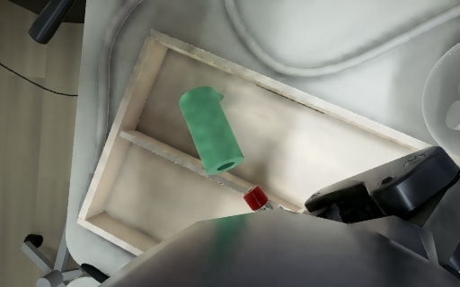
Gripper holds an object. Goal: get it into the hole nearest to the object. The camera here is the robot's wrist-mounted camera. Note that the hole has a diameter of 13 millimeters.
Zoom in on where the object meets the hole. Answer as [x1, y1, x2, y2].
[180, 110, 300, 230]
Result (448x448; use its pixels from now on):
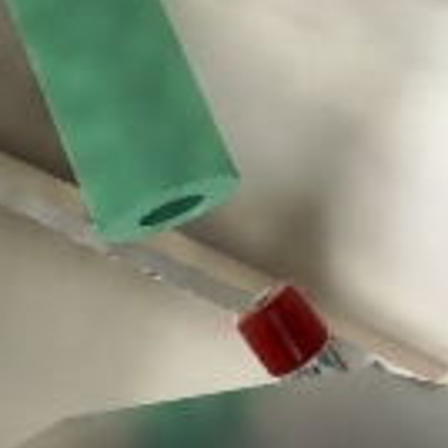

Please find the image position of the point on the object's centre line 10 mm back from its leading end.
(296, 347)

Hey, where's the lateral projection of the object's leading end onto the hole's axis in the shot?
(220, 327)

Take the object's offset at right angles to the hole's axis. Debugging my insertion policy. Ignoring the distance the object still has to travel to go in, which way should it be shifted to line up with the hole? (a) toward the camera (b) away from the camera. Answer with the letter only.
b

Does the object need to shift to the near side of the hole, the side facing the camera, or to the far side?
far

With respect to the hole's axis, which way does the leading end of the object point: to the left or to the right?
left

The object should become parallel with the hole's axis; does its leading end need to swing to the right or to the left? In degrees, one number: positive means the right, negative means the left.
+14

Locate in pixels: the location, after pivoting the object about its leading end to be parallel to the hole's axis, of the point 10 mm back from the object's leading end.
(284, 356)

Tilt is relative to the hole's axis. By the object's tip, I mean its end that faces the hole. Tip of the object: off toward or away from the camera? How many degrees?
Toward, 16°

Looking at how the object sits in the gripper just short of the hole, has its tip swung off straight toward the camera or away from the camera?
Its tip has swung 16° toward the camera.

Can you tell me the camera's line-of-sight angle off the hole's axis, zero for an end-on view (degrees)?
77

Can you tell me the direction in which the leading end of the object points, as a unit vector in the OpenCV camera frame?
[-0.60, -0.80, 0.00]

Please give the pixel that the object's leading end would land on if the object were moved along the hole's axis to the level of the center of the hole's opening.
(203, 171)

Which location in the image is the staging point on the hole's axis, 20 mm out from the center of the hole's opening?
(214, 313)

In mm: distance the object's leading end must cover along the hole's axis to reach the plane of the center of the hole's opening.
23 mm

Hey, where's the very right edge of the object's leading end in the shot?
(287, 275)

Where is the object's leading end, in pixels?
(258, 297)

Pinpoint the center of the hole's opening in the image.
(171, 210)
